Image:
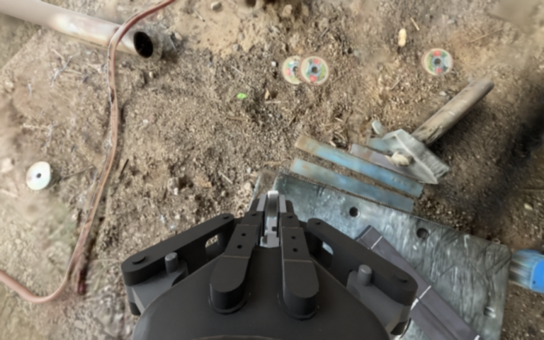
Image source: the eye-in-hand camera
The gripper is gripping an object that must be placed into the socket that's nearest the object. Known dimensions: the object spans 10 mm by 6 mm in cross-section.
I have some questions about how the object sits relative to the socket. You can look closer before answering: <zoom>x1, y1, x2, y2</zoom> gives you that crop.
<zoom>230, 180, 330, 280</zoom>
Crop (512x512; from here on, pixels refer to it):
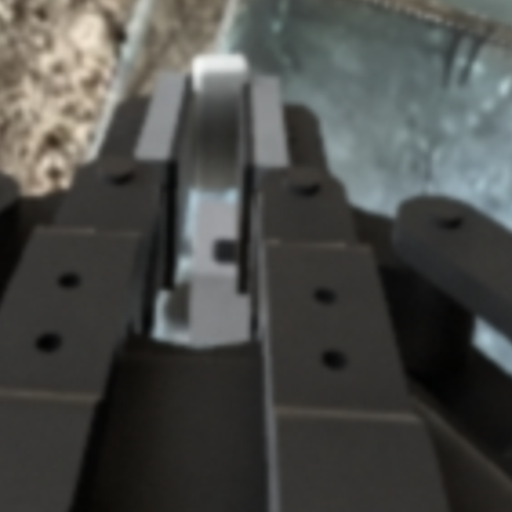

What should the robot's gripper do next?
Turn the object 12 deg clockwise, as seen from its rear end. Move the object 5.6 mm right and 10.0 mm farther from the camera. Then guide it straight in.

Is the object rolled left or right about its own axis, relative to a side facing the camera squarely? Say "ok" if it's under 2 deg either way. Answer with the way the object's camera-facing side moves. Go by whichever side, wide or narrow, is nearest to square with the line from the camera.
Right

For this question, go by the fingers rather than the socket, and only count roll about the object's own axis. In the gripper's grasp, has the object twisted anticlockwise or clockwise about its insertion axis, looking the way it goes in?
Anticlockwise
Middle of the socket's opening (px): x=239, y=252
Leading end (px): x=216, y=184
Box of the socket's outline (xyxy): [214, 239, 264, 265]
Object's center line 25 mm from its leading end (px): x=221, y=74
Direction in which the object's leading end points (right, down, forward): [-0.03, 0.92, 0.39]
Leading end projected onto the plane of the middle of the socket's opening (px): x=211, y=285
